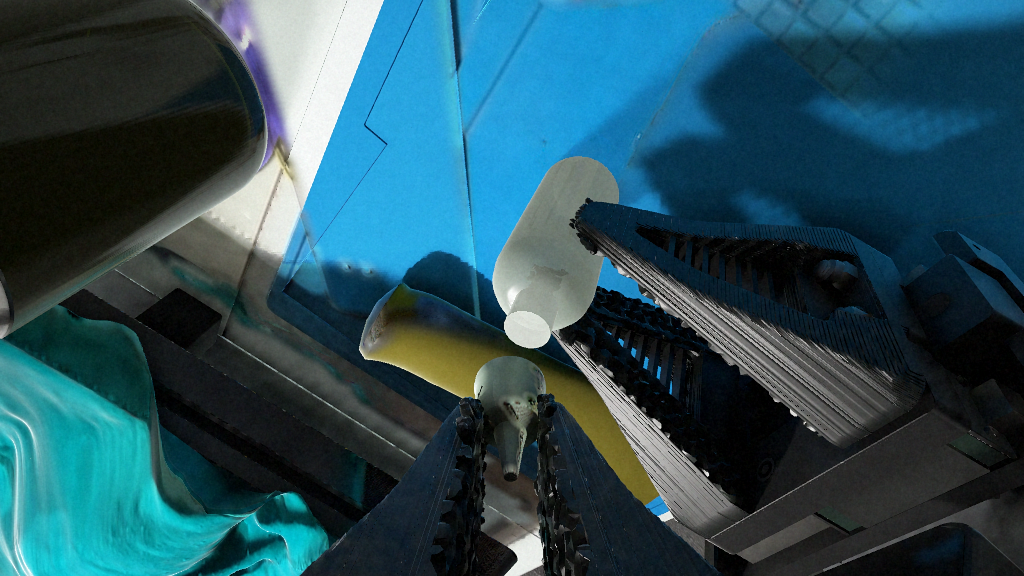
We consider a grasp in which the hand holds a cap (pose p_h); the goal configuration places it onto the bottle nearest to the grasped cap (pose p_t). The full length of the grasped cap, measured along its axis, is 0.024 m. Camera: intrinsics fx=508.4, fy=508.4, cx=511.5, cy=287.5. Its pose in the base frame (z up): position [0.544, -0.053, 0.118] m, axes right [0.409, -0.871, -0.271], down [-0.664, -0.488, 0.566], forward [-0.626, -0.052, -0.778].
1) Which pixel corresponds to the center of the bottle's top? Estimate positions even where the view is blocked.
[526, 330]
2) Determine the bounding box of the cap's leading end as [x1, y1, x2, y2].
[474, 355, 545, 411]
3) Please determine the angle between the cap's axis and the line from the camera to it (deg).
39.5°
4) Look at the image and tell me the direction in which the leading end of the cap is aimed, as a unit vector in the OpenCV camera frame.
[0.00, -0.48, 0.88]
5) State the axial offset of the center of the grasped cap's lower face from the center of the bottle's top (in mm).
14.1 mm
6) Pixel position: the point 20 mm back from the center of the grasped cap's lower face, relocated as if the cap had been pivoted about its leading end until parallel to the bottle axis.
[479, 464]
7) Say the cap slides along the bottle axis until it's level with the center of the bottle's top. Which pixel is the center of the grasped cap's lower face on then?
[526, 340]
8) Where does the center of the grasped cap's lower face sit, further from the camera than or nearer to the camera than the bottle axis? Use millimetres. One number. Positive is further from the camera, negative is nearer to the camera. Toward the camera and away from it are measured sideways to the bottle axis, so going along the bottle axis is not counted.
3.1
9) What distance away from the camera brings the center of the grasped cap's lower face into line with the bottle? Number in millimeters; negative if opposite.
-3.1
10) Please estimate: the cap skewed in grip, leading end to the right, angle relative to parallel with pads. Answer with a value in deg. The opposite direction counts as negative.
0.0
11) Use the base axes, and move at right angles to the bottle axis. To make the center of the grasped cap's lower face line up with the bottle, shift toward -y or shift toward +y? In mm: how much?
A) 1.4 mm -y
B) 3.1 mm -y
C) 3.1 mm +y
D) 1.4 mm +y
D
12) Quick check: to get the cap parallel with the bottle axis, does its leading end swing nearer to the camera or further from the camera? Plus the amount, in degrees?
Nearer, 11.3°
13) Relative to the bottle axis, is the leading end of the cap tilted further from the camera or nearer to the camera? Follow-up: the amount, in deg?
Further, 11.3°
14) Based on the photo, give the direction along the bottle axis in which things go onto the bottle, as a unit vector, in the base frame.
[0.00, 0.00, -1.00]
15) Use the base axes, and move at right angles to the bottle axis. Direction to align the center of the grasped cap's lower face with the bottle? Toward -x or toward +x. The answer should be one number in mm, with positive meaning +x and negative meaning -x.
2.9
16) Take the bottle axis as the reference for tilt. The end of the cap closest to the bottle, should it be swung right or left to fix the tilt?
It should be swung right.
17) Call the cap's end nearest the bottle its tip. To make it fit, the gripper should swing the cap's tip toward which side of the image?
Right
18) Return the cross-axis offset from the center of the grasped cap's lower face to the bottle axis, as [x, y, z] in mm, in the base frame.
[2.9, 1.4, 0.0]
